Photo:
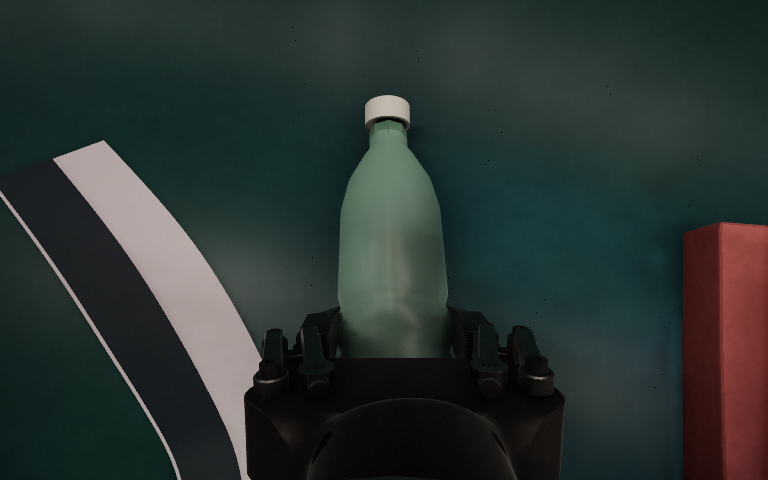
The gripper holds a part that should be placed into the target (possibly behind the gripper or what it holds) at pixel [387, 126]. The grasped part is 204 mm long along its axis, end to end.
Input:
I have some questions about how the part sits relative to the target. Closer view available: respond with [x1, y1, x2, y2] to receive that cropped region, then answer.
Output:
[280, 80, 490, 290]
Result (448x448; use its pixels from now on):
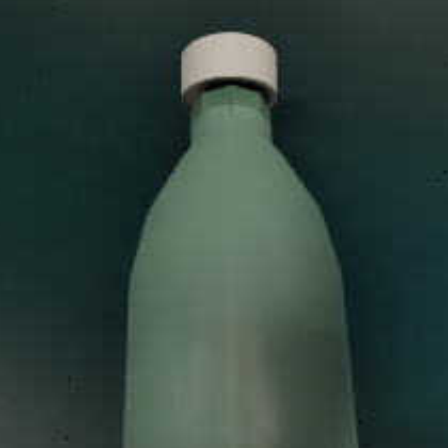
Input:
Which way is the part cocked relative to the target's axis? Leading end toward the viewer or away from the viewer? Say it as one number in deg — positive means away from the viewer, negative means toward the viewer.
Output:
17
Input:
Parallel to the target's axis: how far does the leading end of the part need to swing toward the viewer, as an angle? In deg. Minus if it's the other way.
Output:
17
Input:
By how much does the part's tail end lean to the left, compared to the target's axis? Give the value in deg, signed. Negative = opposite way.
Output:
-1
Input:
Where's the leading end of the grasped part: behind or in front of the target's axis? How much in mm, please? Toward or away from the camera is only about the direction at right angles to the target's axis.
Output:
behind, 0.4 mm
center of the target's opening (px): [229, 98]
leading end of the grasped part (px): [230, 113]
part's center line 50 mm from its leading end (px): [234, 245]
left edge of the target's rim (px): [187, 99]
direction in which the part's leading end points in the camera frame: [-0.02, -0.89, 0.46]
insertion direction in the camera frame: [-0.01, -0.98, 0.19]
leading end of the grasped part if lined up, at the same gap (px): [229, 112]
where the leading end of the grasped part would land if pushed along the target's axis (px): [230, 99]
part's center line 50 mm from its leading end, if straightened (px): [232, 265]
